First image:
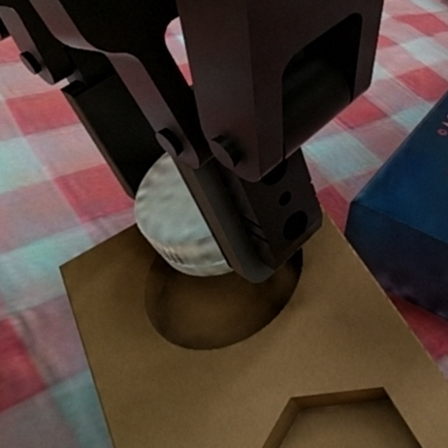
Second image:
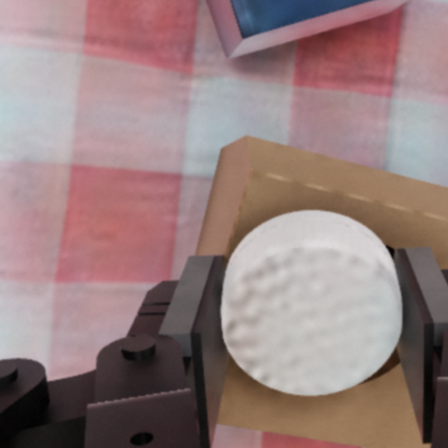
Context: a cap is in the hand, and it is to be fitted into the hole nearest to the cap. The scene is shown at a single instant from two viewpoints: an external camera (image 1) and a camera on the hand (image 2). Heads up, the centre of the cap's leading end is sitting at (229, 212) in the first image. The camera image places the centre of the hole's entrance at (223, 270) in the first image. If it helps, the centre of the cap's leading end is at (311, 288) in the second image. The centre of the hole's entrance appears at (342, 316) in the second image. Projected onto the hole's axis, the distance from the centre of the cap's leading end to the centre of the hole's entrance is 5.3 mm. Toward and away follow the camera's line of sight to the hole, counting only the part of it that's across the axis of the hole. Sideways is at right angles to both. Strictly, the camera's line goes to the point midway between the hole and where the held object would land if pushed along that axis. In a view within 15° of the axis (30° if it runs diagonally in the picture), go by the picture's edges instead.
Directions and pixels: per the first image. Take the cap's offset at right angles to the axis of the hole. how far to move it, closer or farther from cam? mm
closer, 9.8 mm
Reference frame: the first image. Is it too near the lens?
No
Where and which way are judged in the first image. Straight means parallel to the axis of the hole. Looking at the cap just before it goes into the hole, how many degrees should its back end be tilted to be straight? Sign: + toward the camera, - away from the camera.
+5°
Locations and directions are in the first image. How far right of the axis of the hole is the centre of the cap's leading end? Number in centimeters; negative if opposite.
0.86
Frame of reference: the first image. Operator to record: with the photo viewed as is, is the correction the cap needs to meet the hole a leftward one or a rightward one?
Leftward
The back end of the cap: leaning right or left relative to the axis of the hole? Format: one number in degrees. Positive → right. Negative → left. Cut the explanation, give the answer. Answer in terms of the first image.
-1
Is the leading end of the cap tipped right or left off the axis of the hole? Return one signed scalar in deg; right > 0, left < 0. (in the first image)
1
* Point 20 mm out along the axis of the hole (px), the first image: (190, 225)
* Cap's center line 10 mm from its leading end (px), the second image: (312, 314)
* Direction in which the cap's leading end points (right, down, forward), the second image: [-0.06, -0.41, 0.91]
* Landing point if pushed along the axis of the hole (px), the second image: (308, 275)
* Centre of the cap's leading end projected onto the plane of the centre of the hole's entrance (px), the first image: (236, 224)
